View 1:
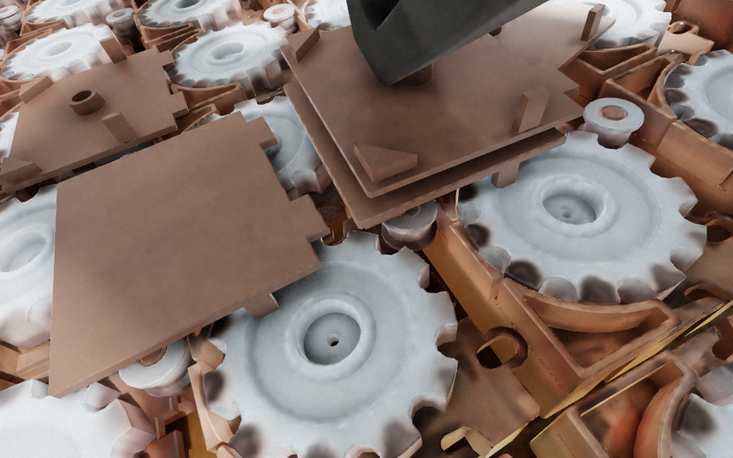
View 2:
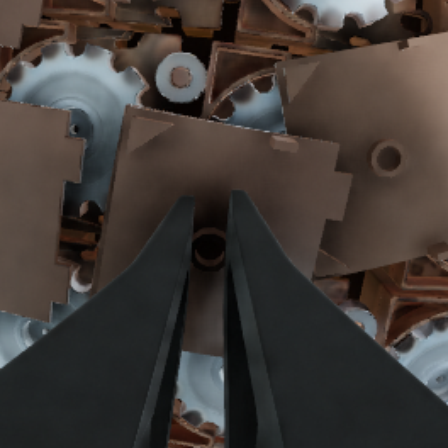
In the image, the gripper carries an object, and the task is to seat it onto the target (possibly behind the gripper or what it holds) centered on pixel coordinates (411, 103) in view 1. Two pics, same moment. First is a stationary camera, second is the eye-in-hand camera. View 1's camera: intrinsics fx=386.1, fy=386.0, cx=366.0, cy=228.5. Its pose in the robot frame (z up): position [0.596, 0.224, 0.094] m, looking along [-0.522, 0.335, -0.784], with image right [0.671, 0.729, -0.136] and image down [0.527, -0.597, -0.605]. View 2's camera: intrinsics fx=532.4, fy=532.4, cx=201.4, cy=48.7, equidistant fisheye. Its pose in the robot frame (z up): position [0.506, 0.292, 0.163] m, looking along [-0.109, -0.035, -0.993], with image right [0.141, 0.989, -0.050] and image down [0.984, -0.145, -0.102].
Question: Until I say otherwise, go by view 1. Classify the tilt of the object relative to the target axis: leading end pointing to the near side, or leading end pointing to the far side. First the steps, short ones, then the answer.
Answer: Leading end at (420, 78)
10 mm back along its center line: (422, 37)
If it were straight, that would be at (419, 36)
The difference has a component of 0.8 px to the near side
At about 2.29 px/mm, that's 0.8 / 2.29 = 0.3 mm
Its back end leans asin(0.3 / 10) = 2° that way, so its leading end points to the far side
Answer: Far side

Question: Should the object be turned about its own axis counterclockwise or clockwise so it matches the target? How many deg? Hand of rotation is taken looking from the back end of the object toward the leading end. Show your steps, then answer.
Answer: Across its leading end, its midline runs from (317, 113) to (514, 47)
Matched to the target, that would run from (316, 112) to (514, 47)
So it's rolled about 1° counterclockwise
Answer: Clockwise, 1°

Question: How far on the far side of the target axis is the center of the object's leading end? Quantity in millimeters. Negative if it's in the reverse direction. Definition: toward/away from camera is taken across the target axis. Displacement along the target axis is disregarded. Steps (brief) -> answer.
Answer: View 1: leading end at (420, 78), target at (411, 103)
View 2: leading end at (220, 246), target at (208, 240)
Let g be the gap along the axis, d the offset away from view 1's camera, and s the offset to the right in view 1
s ≈ 2.3 mm
In view 1 it looks 5.4 mm out along the axis: 0.82 g + 0.57 d - 0.01 s = 5.4
In view 2 it looks 1.1 mm out along the axis: 0.26 g - 0.84 d + 0.48 s = 1.1
Solving: g = 5.4 mm, d = 1.7 mm
Answer: 1.7
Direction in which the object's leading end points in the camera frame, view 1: [0.07, 0.58, 0.81]
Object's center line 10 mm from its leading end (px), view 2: (221, 261)
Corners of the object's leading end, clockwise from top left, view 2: (129, 105), (356, 145), (302, 363), (92, 328)
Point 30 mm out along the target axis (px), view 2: (202, 279)
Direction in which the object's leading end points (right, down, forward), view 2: [0.02, 0.04, 1.00]
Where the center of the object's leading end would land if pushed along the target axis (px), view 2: (220, 240)
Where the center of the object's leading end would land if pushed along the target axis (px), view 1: (421, 98)

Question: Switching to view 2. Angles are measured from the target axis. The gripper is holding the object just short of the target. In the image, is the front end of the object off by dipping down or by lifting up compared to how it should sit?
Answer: up

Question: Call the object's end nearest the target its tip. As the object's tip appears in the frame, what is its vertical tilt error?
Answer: Tip tilted up
